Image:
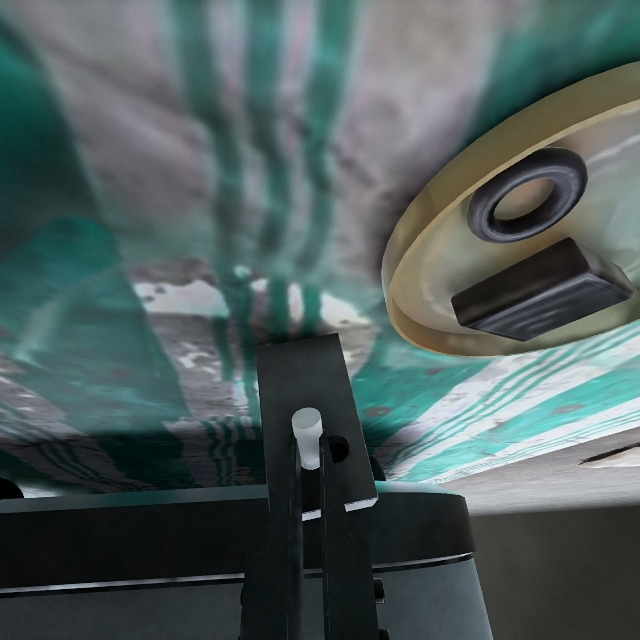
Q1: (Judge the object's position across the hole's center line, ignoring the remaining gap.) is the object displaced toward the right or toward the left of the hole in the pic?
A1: toward the left
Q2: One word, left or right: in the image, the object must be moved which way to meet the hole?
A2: right
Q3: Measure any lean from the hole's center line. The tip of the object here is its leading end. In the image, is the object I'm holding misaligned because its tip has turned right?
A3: Yes
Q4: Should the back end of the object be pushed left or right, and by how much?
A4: Right, 4°
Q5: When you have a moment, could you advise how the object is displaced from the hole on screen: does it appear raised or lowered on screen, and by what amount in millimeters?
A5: Lowered, 4.7 mm
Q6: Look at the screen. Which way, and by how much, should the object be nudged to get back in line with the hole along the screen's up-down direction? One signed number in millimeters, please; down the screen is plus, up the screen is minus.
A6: -4.7 mm
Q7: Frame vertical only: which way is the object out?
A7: Toward the bottom
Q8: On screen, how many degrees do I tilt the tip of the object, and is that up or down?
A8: 24°, up
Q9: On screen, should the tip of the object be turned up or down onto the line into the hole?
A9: up
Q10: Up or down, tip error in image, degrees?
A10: Down 24°
